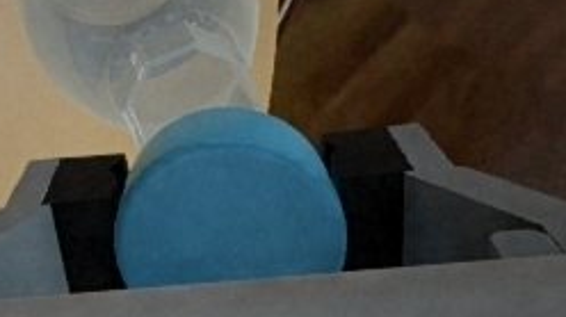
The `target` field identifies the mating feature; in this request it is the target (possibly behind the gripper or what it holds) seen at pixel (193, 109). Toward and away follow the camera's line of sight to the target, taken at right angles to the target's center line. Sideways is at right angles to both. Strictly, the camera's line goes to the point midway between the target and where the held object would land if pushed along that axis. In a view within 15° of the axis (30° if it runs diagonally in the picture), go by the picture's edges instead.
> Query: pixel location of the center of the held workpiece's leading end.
[226, 201]
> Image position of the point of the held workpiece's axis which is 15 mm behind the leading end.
[229, 248]
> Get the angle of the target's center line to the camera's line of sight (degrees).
27°
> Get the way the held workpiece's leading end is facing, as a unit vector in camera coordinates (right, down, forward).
[0.04, -0.31, 0.95]
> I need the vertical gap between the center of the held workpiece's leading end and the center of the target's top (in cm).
2.37 cm
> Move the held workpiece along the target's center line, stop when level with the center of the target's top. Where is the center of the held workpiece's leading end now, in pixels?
[193, 133]
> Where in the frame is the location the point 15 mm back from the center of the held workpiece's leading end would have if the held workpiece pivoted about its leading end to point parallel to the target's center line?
[256, 261]
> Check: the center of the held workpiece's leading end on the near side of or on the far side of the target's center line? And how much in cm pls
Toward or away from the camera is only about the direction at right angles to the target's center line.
far side, 0.45 cm
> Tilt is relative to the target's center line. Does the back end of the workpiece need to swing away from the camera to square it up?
Yes
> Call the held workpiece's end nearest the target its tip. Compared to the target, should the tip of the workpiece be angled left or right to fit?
Left.
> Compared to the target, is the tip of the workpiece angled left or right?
Right.
